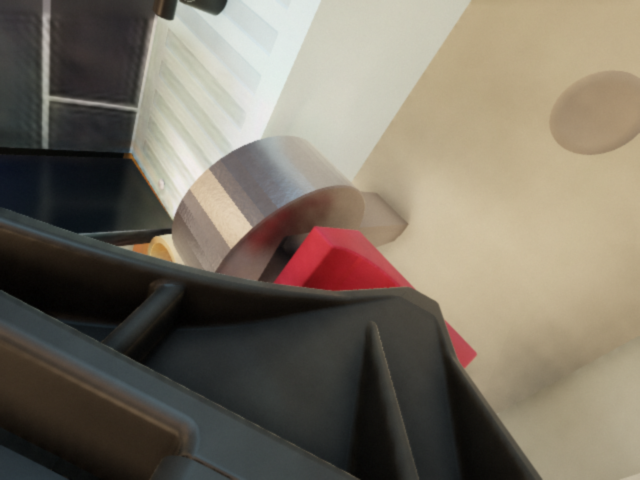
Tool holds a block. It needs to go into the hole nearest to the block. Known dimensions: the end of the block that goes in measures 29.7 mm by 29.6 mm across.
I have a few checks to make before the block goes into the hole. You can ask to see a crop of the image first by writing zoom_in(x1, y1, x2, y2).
zoom_in(180, 150, 380, 350)
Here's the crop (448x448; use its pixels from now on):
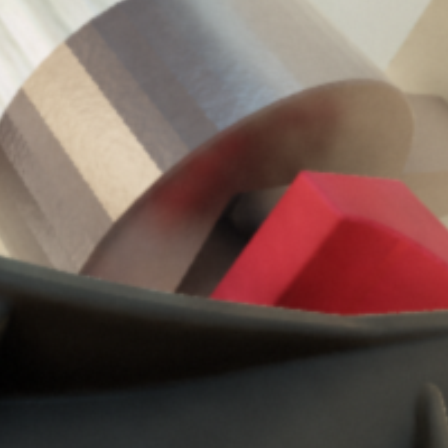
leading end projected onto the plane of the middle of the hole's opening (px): (275, 202)
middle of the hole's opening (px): (257, 242)
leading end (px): (304, 238)
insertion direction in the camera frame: [-0.59, -0.70, 0.39]
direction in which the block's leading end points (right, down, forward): [-0.58, -0.68, 0.45]
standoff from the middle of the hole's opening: 8.8 mm
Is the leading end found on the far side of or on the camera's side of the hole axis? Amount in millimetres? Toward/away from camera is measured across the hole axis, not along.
camera's side, 9.1 mm
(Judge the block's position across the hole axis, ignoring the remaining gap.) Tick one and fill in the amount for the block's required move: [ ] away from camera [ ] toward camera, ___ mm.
Away from camera, 9.1 mm
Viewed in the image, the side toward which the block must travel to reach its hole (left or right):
Left
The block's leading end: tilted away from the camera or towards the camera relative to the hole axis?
away
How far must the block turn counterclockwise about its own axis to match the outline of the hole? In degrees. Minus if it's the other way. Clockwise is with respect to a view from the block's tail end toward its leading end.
+9
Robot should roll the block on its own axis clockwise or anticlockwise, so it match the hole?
anticlockwise
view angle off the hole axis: 67°
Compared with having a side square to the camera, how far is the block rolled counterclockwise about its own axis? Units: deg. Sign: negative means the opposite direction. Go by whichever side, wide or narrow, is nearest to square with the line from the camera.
+28
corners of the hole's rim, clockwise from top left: (233, 194), (348, 175), (276, 279), (161, 312)
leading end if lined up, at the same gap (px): (285, 277)
